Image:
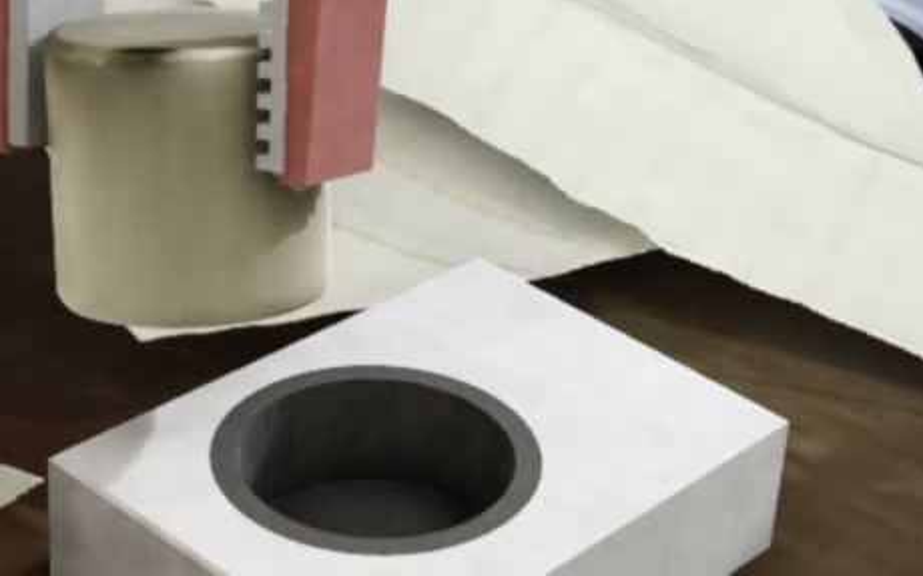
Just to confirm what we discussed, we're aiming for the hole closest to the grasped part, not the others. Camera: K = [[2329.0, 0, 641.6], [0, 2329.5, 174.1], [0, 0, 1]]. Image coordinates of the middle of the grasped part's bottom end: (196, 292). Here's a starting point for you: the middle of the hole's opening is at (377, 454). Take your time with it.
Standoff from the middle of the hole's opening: 16.0 mm
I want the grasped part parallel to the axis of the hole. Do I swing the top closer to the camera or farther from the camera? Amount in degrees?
14° closer
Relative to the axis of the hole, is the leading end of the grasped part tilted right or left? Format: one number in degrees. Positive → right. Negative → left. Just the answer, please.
4
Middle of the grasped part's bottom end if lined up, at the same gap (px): (383, 357)
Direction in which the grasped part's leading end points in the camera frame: [-0.01, 0.97, 0.24]
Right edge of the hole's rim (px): (515, 456)
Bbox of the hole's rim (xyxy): [237, 379, 516, 538]
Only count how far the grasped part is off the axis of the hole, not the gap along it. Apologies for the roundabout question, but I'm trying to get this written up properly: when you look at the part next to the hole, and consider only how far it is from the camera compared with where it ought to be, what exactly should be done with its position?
Move it closer to the camera
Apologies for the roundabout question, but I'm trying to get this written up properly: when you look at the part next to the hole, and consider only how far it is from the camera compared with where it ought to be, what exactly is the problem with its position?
It's too far from the camera
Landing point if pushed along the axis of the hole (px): (194, 387)
